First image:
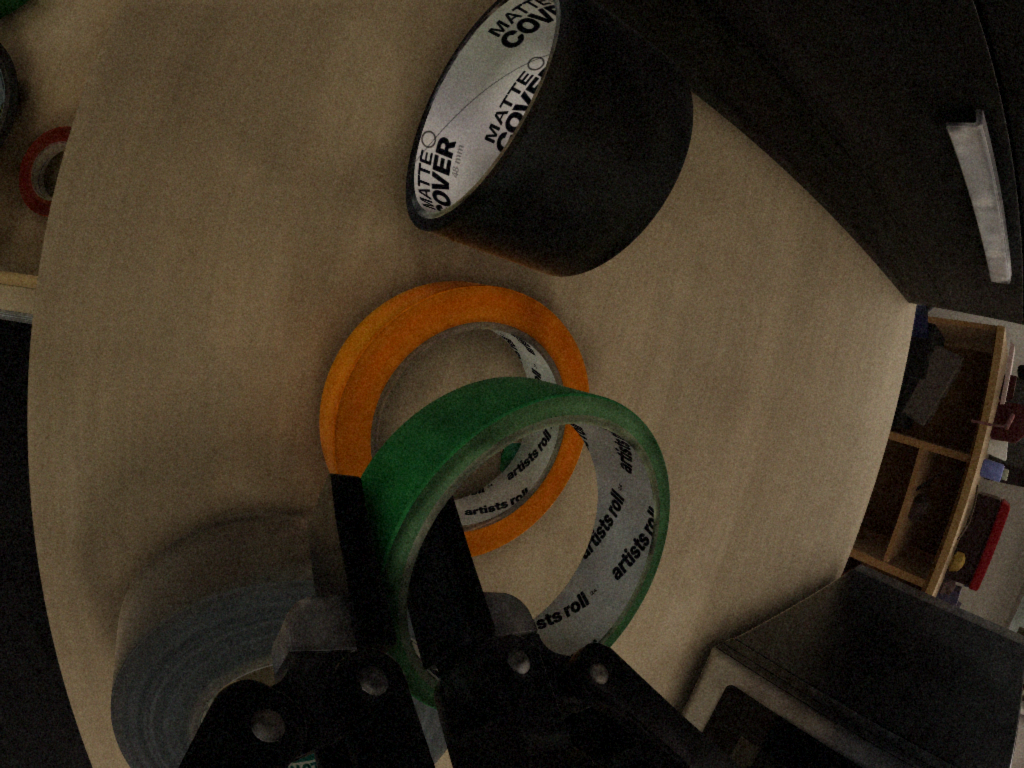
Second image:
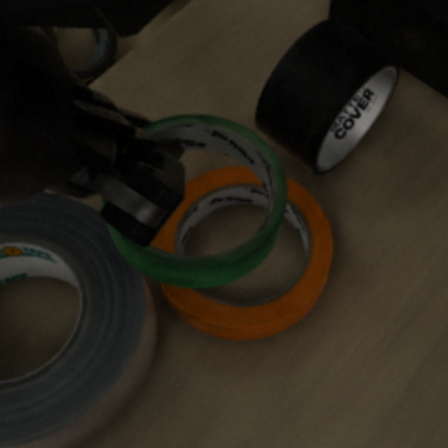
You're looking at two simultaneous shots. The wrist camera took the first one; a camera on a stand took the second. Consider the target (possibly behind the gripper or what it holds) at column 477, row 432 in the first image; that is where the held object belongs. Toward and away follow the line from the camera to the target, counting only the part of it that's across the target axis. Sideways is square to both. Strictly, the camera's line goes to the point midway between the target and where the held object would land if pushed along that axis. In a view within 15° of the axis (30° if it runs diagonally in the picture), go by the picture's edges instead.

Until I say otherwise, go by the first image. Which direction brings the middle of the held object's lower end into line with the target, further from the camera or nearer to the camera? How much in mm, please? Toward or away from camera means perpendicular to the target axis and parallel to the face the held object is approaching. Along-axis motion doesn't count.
6.1 mm further
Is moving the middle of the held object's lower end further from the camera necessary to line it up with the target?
yes
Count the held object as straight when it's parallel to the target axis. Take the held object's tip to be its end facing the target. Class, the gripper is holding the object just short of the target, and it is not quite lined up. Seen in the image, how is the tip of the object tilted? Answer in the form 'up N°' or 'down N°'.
down 3°
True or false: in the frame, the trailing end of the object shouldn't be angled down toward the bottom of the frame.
False
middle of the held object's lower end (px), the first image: (495, 535)
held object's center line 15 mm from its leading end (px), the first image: (526, 557)
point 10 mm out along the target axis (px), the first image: (490, 440)
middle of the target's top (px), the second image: (243, 242)
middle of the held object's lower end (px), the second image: (197, 210)
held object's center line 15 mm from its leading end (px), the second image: (197, 196)
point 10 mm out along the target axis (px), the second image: (243, 235)
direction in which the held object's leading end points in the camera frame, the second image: [-0.21, 0.45, 0.87]
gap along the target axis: 48.4 mm
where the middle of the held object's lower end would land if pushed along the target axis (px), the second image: (203, 246)
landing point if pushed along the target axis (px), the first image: (427, 474)
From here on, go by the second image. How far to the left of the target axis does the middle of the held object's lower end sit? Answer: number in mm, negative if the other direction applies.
23.9
